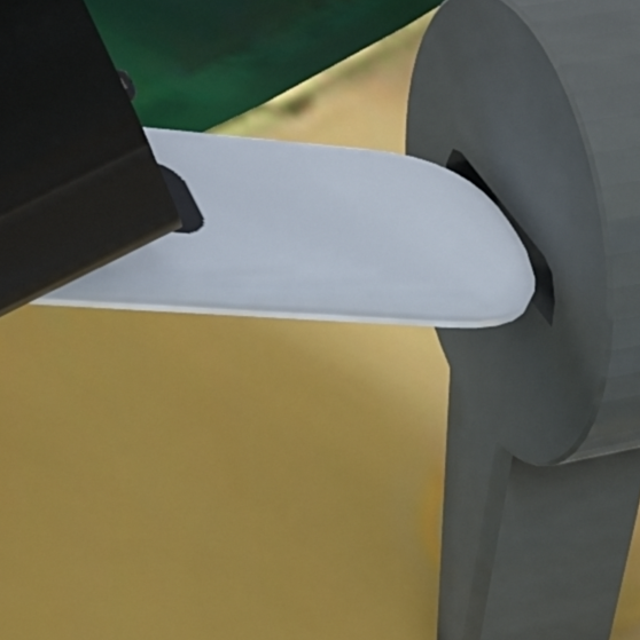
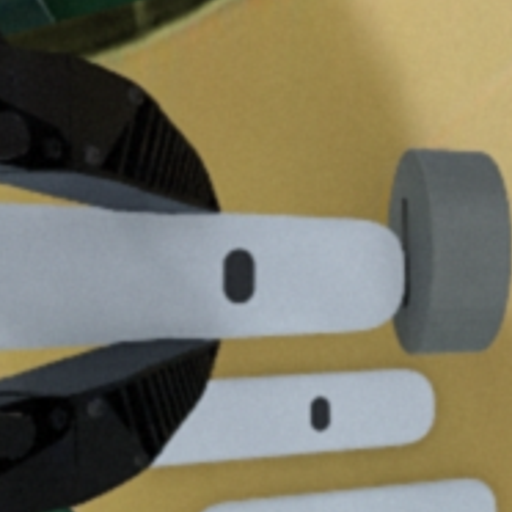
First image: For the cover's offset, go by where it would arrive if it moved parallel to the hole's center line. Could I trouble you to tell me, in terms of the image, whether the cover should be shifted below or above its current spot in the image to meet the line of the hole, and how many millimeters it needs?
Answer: Above, 2 mm

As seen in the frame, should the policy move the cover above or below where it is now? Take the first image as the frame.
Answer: Above

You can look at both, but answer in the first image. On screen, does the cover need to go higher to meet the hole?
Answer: Yes

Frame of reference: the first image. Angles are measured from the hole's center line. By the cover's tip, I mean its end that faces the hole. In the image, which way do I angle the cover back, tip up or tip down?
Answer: Tip up

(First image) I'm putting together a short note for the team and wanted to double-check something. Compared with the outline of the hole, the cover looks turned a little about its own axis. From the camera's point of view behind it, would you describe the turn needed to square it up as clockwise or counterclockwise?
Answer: Counterclockwise

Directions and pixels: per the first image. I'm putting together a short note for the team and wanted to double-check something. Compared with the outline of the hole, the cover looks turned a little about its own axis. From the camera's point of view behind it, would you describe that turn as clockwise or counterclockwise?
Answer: Clockwise

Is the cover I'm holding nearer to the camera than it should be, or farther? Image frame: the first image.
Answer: It's nearer than it should be.

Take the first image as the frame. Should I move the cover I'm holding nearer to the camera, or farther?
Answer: I should move it farther.

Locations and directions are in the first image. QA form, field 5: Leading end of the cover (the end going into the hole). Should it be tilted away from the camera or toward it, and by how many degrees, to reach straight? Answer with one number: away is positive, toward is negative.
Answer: -10°

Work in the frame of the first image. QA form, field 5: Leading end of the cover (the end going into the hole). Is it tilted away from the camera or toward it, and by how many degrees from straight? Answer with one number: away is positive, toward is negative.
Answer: 10°
